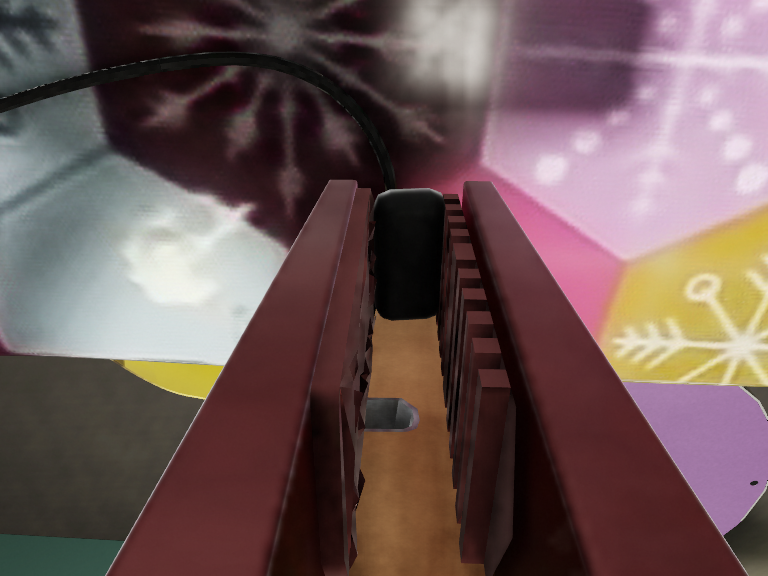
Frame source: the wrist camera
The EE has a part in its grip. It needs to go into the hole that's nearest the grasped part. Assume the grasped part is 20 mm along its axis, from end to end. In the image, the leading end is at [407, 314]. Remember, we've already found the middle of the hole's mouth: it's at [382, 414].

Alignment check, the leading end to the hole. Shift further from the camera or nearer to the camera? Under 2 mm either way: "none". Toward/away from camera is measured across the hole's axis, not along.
none
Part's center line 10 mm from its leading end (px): [409, 256]
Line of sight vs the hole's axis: 45°
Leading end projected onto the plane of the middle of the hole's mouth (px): [392, 414]
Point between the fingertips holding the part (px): [408, 255]
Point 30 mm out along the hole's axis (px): [403, 261]
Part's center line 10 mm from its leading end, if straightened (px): [416, 256]

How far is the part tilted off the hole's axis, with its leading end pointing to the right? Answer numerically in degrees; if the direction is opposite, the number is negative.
6

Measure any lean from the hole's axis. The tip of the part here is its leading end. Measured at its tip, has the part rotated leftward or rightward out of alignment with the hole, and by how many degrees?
Rightward, 6°
